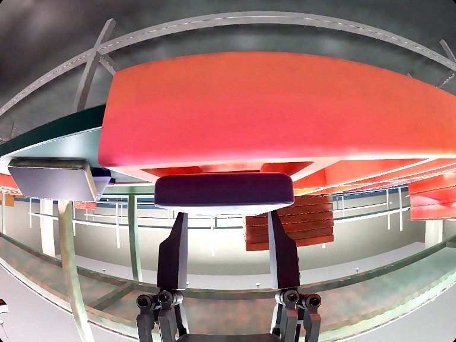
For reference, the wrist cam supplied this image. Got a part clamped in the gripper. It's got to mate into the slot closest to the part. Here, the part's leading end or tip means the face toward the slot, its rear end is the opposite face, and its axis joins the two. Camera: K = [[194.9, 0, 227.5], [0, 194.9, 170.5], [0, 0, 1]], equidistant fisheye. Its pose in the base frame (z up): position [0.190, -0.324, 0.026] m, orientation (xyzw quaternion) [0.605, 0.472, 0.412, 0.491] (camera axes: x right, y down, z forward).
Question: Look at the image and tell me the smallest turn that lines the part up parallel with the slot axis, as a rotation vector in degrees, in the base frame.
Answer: [0, 5, 0]
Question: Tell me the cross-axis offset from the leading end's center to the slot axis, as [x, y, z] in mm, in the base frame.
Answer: [-0.1, 2.8, 0.0]
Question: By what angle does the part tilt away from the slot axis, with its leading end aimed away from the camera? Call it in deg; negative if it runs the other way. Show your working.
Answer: If it were straight, the part would be seen about 87° from end-on
It's seen about 82° from end-on
Its rear end leans 87 - 82 = 5° towards the camera, so its leading end points away from the camera
Answer: 5
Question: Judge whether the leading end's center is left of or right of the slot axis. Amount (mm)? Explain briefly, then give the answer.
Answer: Leading end at [227, 194], slot at [231, 185]
Gap along the axis ≈ 6.2 mm
Pushed straight in, it lands at [227, 185]
Its miss has a component of 3.9 px left
Scale that way ≈ 1.44 px/mm
Offset = 3.9 / 1.44 = 2.7 mm
Answer: left, 2.7 mm
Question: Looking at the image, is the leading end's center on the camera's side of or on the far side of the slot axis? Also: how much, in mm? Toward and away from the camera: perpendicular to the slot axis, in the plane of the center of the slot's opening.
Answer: Unclear from this view: probably between 9.0 mm to the camera's side and 18.0 mm to the far side. I'd look again from closer, or from another side.
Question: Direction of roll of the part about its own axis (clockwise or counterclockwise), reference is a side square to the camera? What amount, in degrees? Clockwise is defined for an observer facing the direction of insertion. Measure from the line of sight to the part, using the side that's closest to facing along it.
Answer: counterclockwise, 2°
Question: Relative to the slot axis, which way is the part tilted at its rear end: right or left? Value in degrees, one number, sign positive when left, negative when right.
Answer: 1
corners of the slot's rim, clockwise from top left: [139, 168], [316, 160], [263, 190], [202, 193]
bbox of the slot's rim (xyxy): [139, 160, 316, 193]
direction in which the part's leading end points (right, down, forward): [-0.02, -0.97, 0.25]
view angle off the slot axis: 84°
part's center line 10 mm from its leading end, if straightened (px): [228, 208]
